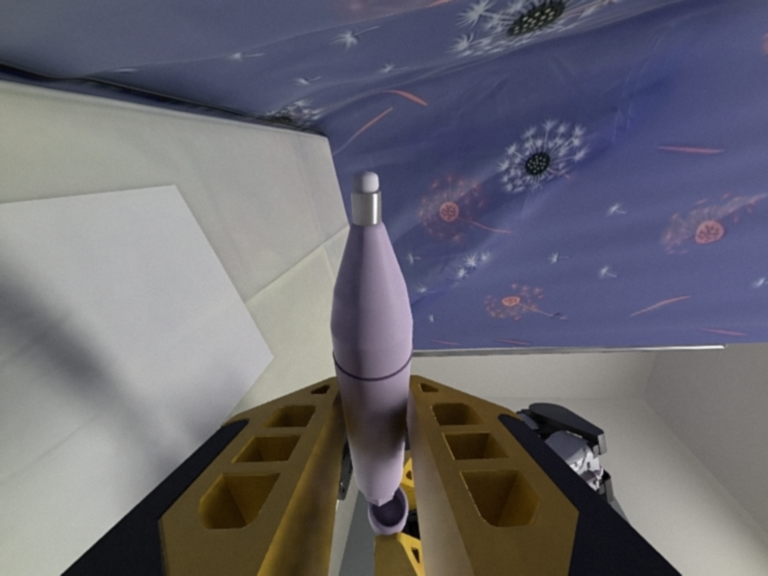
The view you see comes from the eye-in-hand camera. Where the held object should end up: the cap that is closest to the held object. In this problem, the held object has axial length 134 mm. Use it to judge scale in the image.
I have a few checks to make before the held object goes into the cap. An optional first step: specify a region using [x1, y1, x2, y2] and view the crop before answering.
[300, 420, 450, 570]
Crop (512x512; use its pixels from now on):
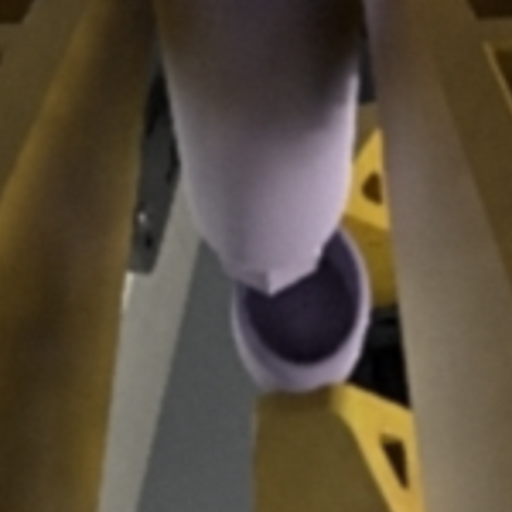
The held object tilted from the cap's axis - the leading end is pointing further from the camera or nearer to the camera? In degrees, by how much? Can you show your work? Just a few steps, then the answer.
If it were straight, the held object would be seen about 20° from end-on
It's seen about 19° from end-on
Its tail end leans 20 - 19 = 1° nearer to the camera, so its leading end points further from the camera
=> 1 degree further
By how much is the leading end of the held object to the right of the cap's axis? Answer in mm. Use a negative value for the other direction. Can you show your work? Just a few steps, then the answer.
Leading end at [269, 216], cap at [302, 286]
Gap along the axis ≈ 27.9 mm
Pushed straight in, it lands at [263, 292]
Its miss has a component of 37.3 px to the left
Scale that way ≈ 6.41 px/mm
Offset = 37.3 / 6.41 = 5.8 mm
=> -5.8
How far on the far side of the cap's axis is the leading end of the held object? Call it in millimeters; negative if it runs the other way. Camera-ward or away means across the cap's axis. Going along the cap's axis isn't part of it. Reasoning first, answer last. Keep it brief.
Leading end at [269, 216], cap at [302, 286]
Gap along the axis ≈ 27.9 mm
Pushed straight in, it lands at [263, 292]
Its miss has a component of 13.8 px nearer to the camera
Scale that way ≈ 8.13 px/mm
Offset = 13.8 / 8.13 = 1.7 mm
=> -1.7
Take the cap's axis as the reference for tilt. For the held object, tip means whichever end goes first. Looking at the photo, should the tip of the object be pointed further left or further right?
It should be pointed further left.
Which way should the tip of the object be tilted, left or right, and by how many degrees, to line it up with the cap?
Left, 3 degrees
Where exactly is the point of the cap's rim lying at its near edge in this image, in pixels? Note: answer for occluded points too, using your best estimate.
[294, 365]
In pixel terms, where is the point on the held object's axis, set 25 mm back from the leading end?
[266, 130]
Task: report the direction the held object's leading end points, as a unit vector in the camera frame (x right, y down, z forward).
[0.01, 0.85, 0.53]
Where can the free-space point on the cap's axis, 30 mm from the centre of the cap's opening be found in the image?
[313, 202]
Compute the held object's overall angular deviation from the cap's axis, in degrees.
3
